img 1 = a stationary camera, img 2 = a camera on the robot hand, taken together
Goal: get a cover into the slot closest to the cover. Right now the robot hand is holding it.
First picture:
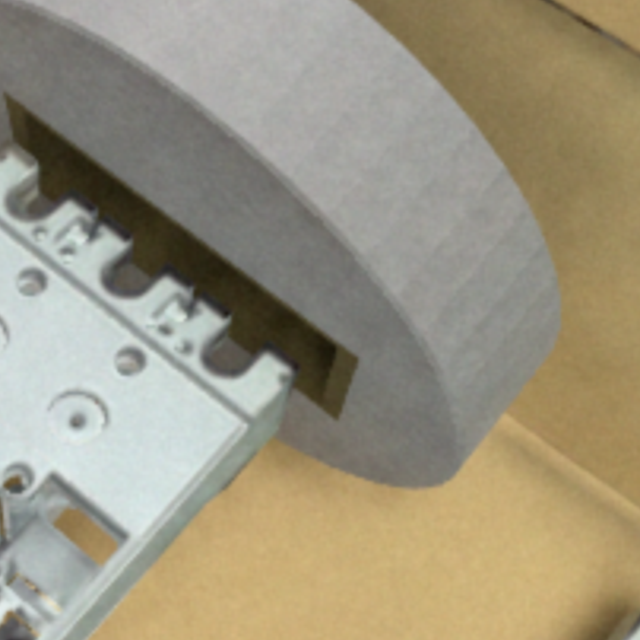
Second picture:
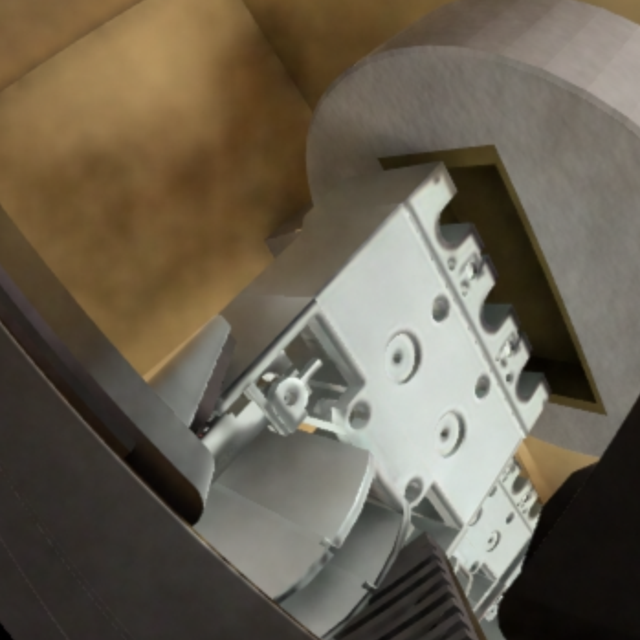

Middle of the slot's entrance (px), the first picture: (174, 260)
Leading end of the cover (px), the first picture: (146, 285)
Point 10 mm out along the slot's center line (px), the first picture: (142, 296)
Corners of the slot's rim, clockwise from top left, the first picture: (22, 109), (337, 347), (320, 404), (37, 187)
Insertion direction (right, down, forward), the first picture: [0.64, -0.72, 0.26]
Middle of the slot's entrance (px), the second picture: (501, 294)
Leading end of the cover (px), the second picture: (454, 290)
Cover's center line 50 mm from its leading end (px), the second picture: (341, 433)
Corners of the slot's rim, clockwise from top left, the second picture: (390, 172), (495, 163), (597, 403), (502, 382)
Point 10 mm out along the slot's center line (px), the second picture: (480, 320)
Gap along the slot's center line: 4.4 mm
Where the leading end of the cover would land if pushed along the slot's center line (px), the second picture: (463, 279)
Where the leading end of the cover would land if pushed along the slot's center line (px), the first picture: (159, 270)

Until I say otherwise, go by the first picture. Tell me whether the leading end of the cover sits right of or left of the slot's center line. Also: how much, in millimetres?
Left, 0.9 mm

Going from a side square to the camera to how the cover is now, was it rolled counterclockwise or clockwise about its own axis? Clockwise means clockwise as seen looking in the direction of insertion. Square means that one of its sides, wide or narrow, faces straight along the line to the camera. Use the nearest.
Counterclockwise

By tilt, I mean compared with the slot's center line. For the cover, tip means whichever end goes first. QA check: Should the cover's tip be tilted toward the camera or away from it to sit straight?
The tip should be tilted 6° toward the camera.

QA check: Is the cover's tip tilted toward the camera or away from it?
The tip is tilted 6° away from the camera.

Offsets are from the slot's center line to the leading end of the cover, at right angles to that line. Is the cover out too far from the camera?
Yes

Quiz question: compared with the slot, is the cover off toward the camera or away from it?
Away from it

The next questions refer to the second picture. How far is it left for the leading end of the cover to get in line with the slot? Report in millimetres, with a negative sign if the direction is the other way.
-10.1

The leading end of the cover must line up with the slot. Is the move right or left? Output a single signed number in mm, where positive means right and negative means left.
+10.1
